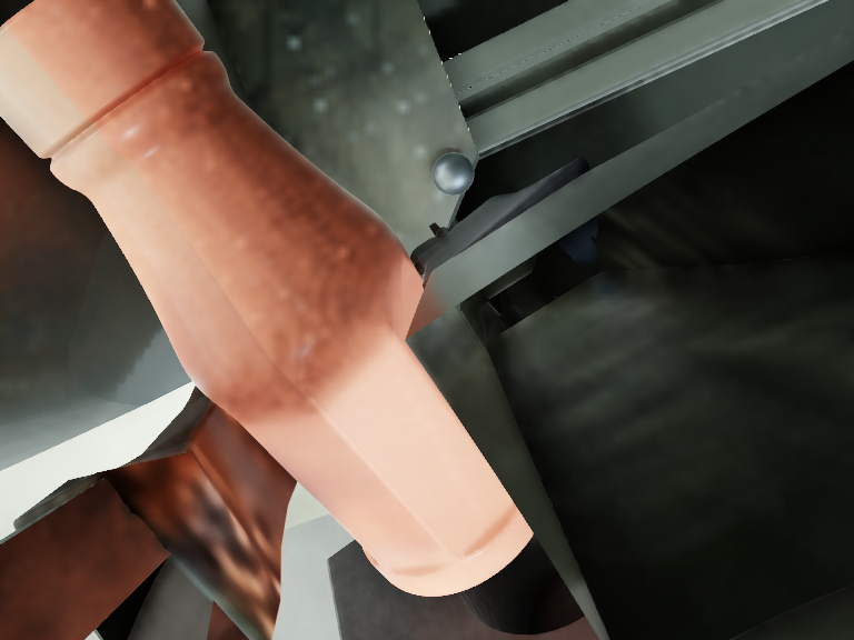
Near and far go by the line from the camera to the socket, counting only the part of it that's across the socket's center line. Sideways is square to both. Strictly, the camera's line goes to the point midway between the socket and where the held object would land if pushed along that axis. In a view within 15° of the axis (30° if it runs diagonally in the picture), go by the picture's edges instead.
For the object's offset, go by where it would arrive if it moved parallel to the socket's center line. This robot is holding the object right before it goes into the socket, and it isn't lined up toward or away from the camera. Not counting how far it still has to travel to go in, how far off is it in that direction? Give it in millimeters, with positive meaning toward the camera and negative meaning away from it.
-3 mm

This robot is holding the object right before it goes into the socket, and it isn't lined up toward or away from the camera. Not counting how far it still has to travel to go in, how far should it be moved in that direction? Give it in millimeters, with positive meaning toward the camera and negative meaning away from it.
+3 mm

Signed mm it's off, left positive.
6 mm

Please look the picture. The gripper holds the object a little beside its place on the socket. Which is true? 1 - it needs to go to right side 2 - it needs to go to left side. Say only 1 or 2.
1

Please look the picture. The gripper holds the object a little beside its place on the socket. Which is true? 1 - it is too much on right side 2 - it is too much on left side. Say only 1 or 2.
2
